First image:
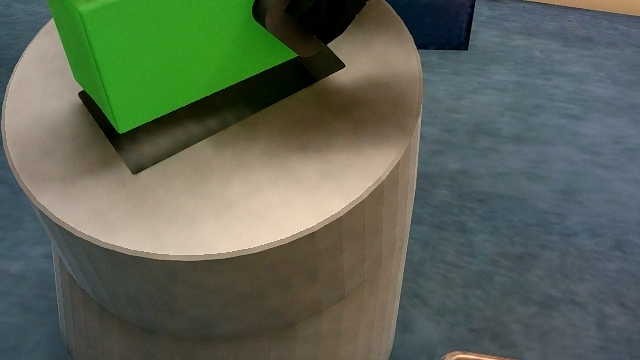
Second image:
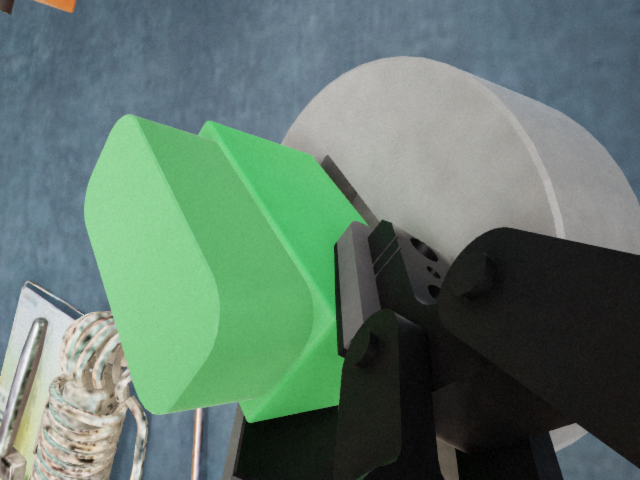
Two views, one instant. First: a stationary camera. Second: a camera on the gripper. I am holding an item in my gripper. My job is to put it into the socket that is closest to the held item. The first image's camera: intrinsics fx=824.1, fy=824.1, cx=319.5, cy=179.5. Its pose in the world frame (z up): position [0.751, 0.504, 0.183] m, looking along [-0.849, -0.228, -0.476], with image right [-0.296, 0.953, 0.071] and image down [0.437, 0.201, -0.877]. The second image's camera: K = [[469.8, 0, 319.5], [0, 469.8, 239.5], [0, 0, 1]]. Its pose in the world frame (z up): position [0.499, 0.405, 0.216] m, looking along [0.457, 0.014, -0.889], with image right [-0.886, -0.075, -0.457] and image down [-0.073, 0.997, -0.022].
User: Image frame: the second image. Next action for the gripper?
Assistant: Tilt the item's tail end 4.4 degrees down in the image and 9.6 degrees away from the camera, pivoting on its leading end. Shift the item 2 mm down in the image. Then slide it straight in.
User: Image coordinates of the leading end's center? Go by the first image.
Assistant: x=201, y=62
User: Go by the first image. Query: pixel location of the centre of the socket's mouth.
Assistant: x=212, y=79
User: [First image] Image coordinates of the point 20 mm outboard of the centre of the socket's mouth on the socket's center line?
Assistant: x=201, y=26
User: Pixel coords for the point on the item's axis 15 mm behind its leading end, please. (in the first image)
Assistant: x=190, y=15
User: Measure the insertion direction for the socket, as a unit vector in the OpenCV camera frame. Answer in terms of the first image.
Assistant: [0.05, 0.60, 0.80]
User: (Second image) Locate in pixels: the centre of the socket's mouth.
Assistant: x=351, y=274
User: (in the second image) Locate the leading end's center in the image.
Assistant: x=335, y=266
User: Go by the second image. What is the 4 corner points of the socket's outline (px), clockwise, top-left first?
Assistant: x=326, y=153, x=463, y=329, x=380, y=418, x=281, y=240
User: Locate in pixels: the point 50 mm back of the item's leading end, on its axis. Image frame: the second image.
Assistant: x=165, y=246
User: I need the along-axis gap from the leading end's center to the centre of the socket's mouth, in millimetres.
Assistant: 6 mm
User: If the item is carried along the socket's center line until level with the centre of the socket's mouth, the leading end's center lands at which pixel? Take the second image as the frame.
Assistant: x=352, y=266
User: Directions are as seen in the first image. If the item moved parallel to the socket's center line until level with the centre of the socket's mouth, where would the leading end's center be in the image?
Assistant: x=204, y=78
